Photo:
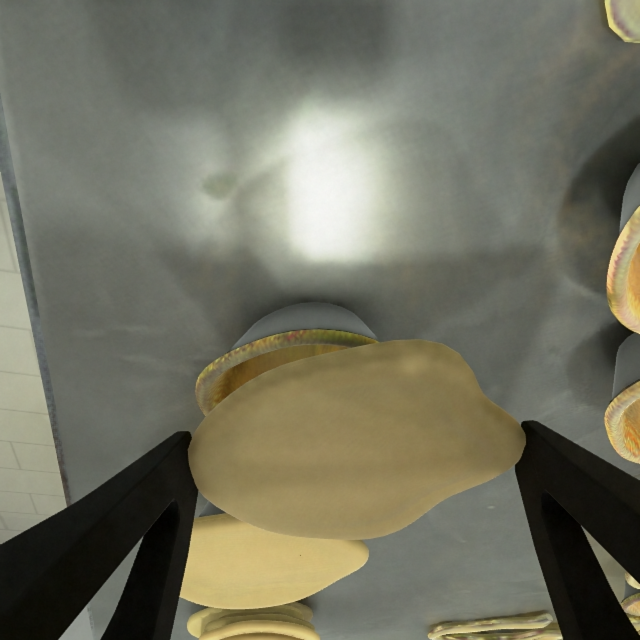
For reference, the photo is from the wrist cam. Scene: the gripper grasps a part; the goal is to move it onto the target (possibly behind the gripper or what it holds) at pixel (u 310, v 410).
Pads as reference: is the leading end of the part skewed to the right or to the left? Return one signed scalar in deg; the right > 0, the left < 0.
-0.2

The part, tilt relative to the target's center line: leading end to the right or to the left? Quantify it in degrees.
1.2° right

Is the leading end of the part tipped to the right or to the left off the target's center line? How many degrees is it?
1.2° right

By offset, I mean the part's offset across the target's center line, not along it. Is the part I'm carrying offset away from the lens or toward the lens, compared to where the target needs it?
It's offset toward the lens.

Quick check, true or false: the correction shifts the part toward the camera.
False

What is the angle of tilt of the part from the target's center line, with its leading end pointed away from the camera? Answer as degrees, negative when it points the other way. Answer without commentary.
1.2

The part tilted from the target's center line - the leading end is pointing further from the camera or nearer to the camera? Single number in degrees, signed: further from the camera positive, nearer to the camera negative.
1.2

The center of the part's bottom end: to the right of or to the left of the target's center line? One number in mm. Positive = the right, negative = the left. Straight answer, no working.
11
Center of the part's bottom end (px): (360, 436)
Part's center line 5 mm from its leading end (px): (361, 456)
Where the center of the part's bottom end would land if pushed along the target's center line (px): (357, 396)
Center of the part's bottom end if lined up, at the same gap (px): (310, 449)
